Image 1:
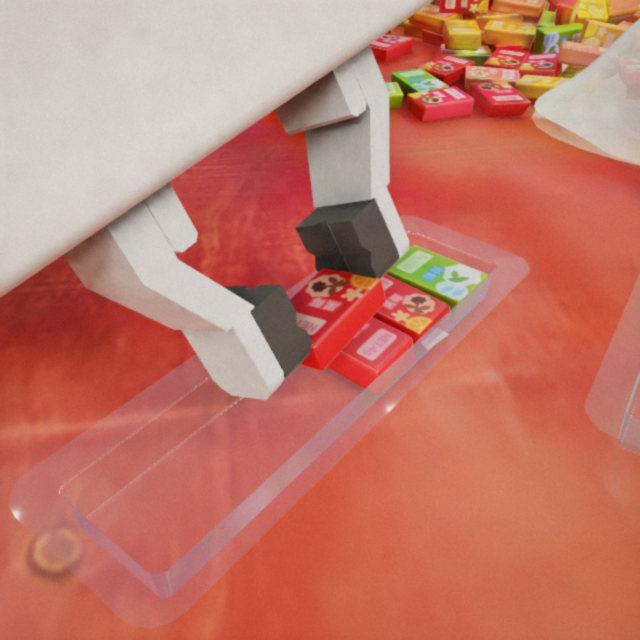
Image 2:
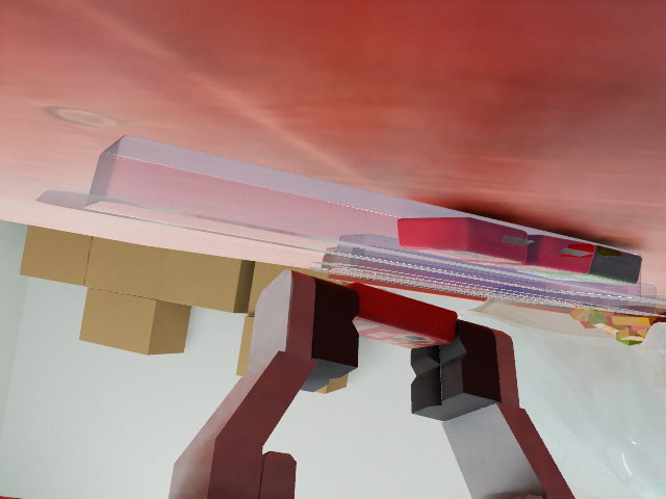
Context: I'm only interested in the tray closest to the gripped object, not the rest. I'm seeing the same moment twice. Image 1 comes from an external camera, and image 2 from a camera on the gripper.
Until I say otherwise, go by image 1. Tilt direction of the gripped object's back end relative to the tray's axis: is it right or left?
left

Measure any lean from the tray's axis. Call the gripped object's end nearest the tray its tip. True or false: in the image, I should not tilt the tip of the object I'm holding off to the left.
False

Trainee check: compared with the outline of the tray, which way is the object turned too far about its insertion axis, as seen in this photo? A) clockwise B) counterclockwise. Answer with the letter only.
B

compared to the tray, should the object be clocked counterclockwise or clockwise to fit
clockwise

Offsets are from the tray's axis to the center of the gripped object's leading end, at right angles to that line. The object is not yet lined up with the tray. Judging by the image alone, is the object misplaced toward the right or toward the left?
Toward the right
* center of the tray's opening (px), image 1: (318, 356)
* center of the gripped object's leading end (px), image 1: (327, 328)
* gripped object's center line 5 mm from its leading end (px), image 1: (321, 310)
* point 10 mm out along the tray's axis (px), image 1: (319, 323)
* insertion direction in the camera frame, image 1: [-0.01, 0.78, 0.63]
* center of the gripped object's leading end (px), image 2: (387, 301)
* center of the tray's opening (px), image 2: (395, 259)
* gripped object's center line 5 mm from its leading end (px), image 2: (384, 324)
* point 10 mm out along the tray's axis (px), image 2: (388, 306)
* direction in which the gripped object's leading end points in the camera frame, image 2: [0.16, -0.94, 0.31]
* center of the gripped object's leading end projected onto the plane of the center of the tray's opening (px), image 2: (394, 259)
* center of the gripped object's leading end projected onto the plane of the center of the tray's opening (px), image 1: (326, 358)
